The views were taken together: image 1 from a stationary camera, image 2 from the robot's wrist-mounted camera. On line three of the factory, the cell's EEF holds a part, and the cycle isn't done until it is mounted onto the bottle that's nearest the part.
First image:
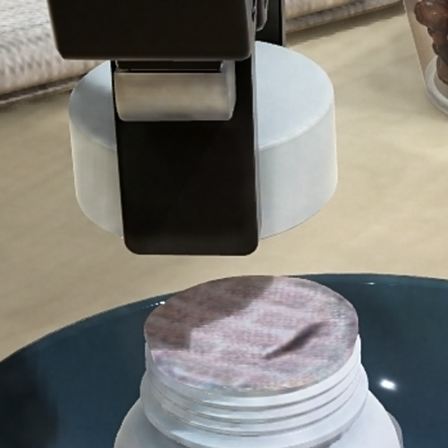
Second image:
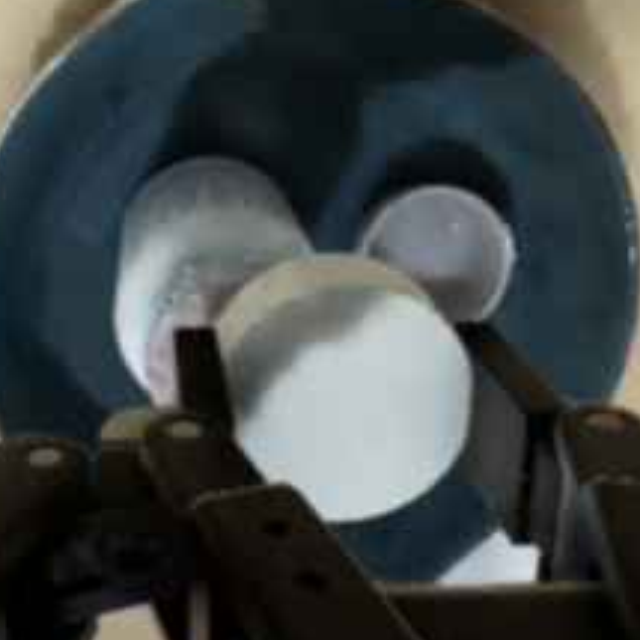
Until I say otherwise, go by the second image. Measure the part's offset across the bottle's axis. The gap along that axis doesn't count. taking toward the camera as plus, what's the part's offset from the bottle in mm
+3.7 mm

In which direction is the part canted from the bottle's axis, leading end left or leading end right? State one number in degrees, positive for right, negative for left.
0

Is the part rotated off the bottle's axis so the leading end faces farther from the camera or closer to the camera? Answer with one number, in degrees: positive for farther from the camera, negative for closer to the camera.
1

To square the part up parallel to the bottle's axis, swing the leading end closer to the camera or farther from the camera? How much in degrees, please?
1° closer

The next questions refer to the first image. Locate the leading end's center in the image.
[206, 183]

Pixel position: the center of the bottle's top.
[250, 328]

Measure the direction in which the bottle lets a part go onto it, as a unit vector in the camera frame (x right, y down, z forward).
[0.03, 0.81, 0.59]

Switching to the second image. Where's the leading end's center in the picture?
[326, 367]

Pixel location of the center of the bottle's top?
[234, 365]

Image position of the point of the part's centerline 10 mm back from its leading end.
[336, 391]

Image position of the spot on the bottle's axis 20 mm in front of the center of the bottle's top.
[243, 411]

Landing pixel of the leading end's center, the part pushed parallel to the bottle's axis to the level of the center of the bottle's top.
[309, 327]

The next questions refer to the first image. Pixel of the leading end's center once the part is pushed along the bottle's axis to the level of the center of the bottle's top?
[211, 281]
